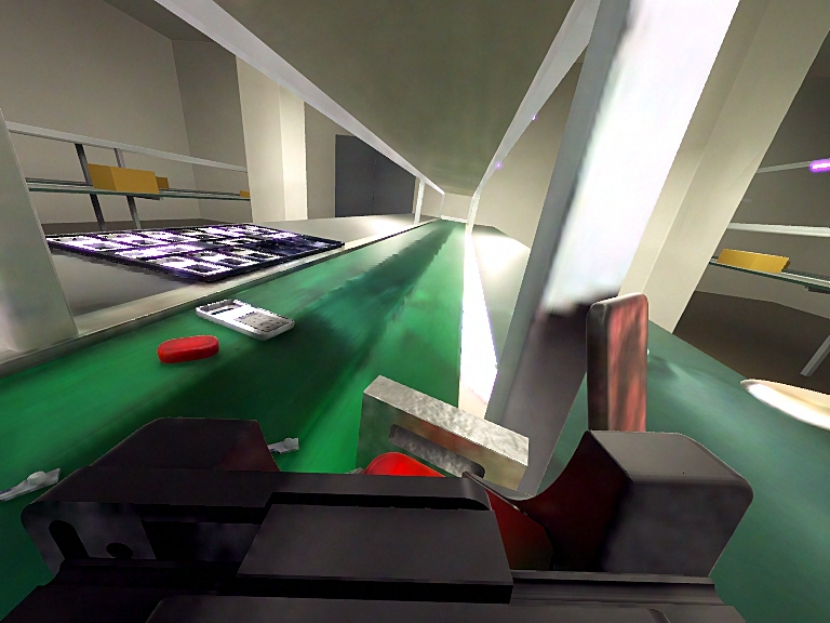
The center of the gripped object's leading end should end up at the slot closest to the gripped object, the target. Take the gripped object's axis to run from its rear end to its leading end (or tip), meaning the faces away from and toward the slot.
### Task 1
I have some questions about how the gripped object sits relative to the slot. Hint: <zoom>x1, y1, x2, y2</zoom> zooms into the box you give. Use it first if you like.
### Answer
<zoom>350, 370, 540, 560</zoom>
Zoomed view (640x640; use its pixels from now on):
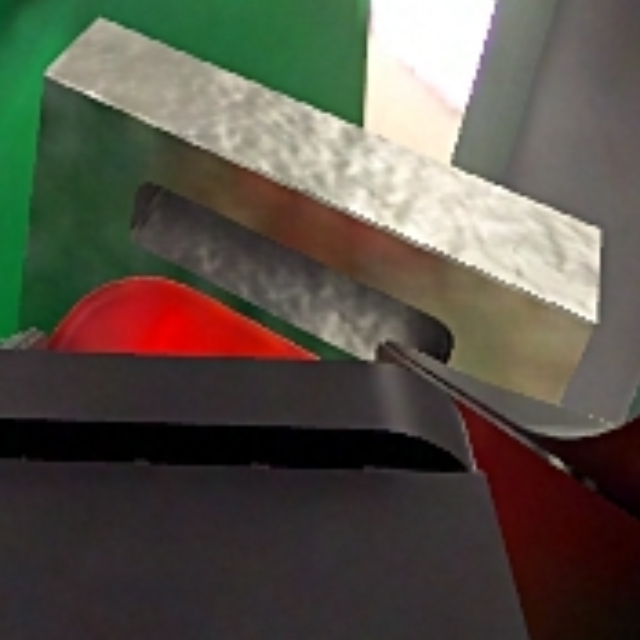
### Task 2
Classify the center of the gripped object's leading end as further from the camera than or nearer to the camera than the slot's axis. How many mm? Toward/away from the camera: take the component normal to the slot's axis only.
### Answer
0.4 mm nearer
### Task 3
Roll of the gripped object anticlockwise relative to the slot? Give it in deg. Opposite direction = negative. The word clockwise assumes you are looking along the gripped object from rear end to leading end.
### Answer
0
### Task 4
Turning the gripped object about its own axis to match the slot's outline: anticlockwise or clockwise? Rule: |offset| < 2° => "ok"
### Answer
ok
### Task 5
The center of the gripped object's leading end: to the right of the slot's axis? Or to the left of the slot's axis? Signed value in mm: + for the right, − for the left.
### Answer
0.1
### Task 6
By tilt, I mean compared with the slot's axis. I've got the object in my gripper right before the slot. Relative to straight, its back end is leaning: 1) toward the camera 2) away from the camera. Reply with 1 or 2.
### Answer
2
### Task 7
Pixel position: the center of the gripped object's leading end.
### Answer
(256, 338)
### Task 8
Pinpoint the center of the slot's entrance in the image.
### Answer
(281, 281)
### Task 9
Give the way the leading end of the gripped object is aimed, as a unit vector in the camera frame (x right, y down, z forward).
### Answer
[0.45, -0.47, 0.76]
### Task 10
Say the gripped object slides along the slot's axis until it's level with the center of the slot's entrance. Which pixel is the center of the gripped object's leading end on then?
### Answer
(282, 280)
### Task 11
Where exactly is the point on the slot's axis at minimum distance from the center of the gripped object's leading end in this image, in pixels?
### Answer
(255, 339)
